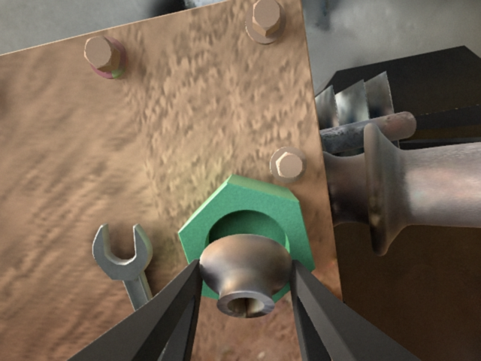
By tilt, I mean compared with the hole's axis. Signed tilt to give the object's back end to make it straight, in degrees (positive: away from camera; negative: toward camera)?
-28°
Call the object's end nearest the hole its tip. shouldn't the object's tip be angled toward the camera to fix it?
no
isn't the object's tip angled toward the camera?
yes
